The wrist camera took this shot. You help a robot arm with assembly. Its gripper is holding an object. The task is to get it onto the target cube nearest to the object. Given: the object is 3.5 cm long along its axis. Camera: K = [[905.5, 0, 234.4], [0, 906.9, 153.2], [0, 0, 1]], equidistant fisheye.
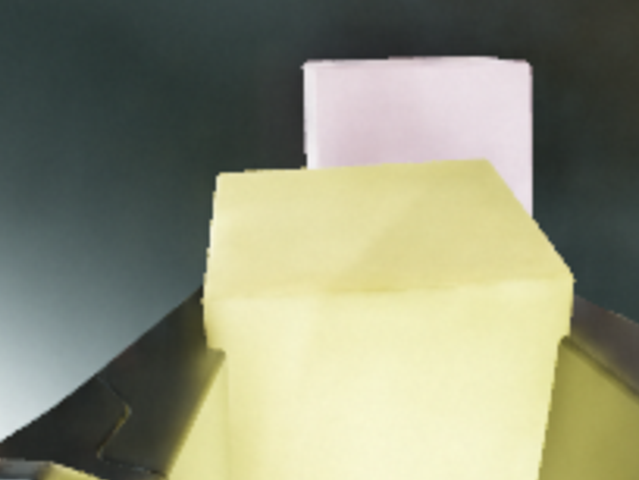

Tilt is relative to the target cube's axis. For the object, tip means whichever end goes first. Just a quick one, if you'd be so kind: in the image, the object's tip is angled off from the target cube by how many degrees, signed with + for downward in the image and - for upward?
-11°
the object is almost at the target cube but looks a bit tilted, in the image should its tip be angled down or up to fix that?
its tip should be angled down.
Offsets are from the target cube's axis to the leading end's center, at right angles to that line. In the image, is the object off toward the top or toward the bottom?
Bottom
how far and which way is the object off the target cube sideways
13.4 mm left
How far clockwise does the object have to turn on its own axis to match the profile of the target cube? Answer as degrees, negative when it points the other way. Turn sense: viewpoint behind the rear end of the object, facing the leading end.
+1
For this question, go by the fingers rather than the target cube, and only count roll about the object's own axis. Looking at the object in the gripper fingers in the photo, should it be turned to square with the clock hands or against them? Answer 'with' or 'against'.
with
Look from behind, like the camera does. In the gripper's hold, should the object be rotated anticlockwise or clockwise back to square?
It should be rotated clockwise by 2 degrees.
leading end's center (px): (357, 285)
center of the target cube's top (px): (428, 175)
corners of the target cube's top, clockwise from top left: (313, 66), (532, 59), (532, 278), (320, 290)
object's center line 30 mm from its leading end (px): (384, 413)
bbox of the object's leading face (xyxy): [216, 155, 489, 400]
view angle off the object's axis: 27 degrees
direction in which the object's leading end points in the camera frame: [0.03, -0.31, 0.95]
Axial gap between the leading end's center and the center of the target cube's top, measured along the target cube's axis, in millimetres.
Hard to tell when looking along the axis: probably 20 to 36 mm. A look from the side would settle it.
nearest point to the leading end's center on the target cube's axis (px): (459, 201)
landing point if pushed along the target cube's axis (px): (342, 247)
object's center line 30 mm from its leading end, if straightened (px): (389, 365)
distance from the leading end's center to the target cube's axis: 17.6 mm
